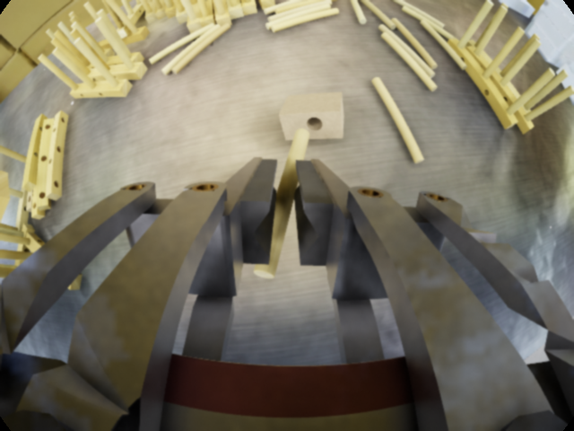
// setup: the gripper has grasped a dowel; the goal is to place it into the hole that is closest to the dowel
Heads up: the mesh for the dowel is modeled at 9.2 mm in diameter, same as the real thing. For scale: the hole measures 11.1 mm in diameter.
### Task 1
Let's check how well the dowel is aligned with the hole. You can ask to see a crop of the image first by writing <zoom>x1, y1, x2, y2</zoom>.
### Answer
<zoom>250, 90, 350, 190</zoom>
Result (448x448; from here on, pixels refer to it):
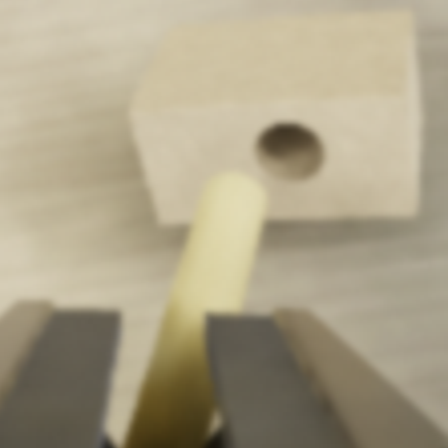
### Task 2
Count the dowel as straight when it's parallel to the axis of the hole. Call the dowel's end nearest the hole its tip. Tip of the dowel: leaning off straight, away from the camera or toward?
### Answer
Toward
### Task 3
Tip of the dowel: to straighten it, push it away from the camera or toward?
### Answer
Away
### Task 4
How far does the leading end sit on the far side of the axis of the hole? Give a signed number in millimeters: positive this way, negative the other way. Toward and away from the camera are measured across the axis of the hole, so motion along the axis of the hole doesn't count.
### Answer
-4.1
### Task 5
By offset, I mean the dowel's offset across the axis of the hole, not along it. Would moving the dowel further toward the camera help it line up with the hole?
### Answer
No
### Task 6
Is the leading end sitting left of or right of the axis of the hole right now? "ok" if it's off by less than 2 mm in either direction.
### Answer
Left
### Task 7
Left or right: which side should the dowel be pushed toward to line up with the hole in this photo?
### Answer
right
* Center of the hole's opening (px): [289, 152]
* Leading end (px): [235, 196]
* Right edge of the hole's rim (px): [324, 161]
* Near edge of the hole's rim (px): [297, 124]
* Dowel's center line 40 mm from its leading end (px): [177, 402]
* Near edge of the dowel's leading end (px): [241, 171]
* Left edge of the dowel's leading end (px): [203, 188]
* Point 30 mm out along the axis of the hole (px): [264, 263]
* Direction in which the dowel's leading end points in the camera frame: [0.21, -0.83, 0.52]
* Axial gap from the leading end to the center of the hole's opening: 21.4 mm
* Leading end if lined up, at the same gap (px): [272, 228]
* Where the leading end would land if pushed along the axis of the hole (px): [256, 122]
